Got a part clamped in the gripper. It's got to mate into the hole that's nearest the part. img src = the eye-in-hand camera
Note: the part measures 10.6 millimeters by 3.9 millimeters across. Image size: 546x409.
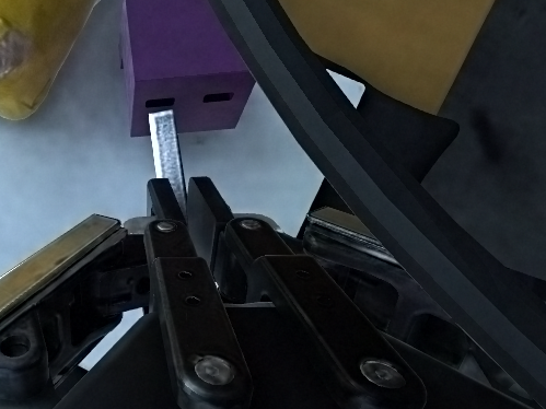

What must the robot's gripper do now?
Twist the part 11° clockwise, as seen from its tail end. Then push it straight in.
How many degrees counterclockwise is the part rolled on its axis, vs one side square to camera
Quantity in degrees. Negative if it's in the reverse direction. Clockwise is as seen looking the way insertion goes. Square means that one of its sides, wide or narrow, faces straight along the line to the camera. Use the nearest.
0
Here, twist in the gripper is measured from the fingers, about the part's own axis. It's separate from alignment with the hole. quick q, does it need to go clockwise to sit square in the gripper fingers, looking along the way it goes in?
yes
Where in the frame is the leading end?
(161, 112)
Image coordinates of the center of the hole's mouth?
(160, 102)
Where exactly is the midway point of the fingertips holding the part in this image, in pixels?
(176, 201)
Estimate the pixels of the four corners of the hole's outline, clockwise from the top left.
(145, 100), (175, 97), (173, 105), (145, 108)
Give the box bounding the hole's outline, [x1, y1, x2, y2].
[145, 97, 175, 108]
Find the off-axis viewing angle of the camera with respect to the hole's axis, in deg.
54
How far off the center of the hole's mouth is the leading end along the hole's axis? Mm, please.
5 mm
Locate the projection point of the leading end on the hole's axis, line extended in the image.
(161, 112)
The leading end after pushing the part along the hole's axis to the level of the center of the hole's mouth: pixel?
(159, 102)
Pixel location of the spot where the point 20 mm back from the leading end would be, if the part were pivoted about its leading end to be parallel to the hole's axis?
(166, 154)
